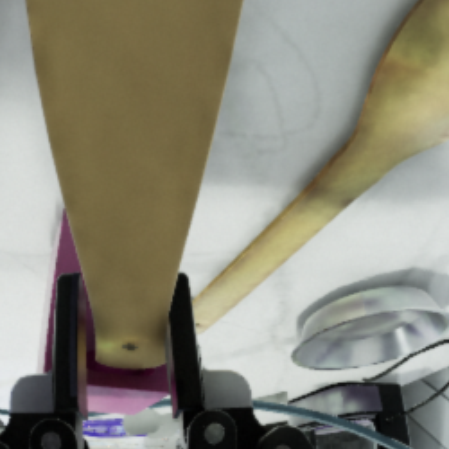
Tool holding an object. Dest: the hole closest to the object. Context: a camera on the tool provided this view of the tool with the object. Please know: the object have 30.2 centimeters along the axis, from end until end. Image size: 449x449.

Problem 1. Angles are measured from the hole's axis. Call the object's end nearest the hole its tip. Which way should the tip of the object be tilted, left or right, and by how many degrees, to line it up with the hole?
Left, 18 degrees

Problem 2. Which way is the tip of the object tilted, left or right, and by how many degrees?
Right, 18 degrees

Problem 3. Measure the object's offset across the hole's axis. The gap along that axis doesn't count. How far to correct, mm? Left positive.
4 mm

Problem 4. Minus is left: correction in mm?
-4 mm
